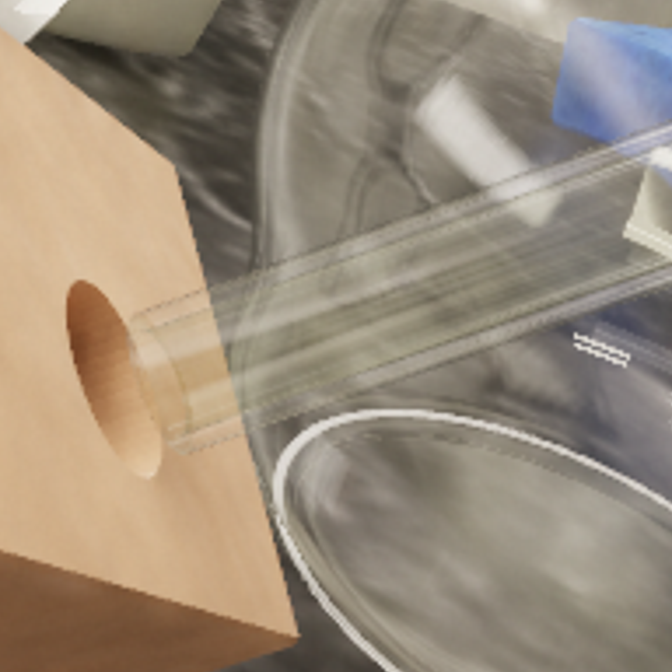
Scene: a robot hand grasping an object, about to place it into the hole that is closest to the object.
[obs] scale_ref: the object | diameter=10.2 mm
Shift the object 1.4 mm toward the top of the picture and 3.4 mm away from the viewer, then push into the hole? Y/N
No. That move goes the wrong way. Shift the object 1.4 mm toward the top of the picture and 3.4 mm toward the viewer. Then slide it straight in.
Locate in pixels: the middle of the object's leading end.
(158, 384)
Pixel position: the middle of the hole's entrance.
(115, 378)
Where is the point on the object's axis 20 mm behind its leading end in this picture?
(430, 288)
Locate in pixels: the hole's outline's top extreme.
(78, 279)
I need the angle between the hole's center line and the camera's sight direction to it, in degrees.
72
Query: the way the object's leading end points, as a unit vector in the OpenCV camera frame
[-0.92, 0.30, 0.23]
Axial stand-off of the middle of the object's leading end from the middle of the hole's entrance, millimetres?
1.6 mm
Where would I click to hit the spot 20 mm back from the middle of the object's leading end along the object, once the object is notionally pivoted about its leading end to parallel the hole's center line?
(430, 287)
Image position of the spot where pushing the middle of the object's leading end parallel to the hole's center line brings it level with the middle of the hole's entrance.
(137, 392)
